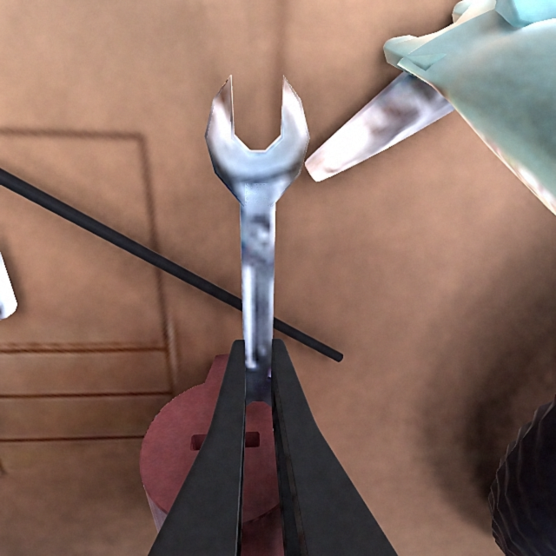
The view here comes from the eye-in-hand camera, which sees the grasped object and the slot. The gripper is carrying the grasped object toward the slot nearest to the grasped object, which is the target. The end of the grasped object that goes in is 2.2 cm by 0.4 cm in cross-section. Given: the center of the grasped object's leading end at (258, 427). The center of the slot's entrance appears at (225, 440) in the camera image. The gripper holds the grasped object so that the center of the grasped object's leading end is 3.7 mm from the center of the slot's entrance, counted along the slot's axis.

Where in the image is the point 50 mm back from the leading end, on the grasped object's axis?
(258, 313)

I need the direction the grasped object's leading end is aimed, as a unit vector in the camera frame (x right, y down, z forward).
[-0.02, 0.86, 0.52]

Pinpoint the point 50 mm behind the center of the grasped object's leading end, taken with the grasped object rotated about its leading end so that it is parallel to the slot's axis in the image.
(256, 318)

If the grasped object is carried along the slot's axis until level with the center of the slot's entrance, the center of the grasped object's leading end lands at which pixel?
(258, 433)

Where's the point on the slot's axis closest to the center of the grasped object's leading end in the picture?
(224, 434)

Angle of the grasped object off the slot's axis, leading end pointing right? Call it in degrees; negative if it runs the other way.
-0.9

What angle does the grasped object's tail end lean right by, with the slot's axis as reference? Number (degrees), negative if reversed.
0.9

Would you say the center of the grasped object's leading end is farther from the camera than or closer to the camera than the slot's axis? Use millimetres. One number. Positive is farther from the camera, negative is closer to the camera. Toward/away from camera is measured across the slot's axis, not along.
1.6

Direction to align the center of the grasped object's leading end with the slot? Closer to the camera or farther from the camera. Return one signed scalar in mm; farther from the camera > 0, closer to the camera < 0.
-1.6

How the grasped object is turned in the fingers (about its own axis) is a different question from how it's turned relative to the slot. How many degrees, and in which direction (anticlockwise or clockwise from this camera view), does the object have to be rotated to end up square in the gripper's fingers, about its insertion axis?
2.8°, anticlockwise

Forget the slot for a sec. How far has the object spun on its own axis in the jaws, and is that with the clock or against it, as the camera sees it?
2.8 degrees with the clock

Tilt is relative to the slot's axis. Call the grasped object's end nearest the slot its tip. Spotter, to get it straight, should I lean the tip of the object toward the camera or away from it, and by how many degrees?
Away from the camera, 2.5°

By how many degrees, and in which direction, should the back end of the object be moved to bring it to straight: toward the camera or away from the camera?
2.5°, toward the camera
